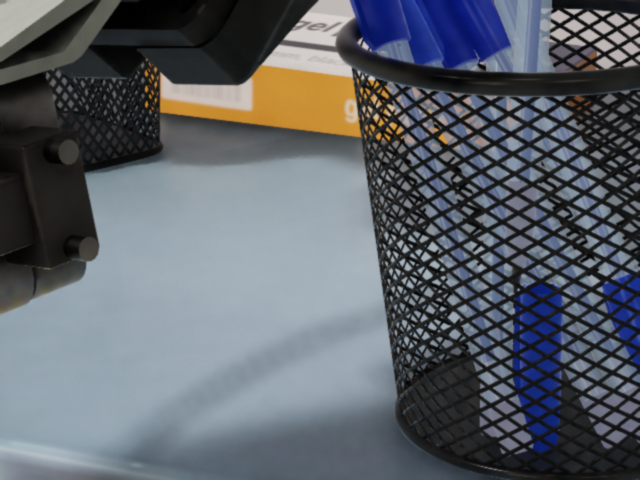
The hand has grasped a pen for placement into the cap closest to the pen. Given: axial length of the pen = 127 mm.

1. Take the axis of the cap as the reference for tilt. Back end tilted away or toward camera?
away
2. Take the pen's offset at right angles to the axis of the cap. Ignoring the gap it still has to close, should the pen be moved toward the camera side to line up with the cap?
No
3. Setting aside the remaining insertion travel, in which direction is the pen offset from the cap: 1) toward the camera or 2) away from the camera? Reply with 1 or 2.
1
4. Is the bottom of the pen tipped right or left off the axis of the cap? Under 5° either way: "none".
none
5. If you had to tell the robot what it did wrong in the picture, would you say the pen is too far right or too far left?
I'd say it's too far left.
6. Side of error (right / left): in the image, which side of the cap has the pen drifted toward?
Left
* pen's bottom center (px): [515, 292]
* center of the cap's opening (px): [541, 288]
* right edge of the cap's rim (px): [558, 288]
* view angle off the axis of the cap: 70°
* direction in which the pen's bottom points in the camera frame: [-0.06, 1.00, 0.05]
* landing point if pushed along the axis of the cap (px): [515, 300]
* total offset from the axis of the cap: 0.009 m
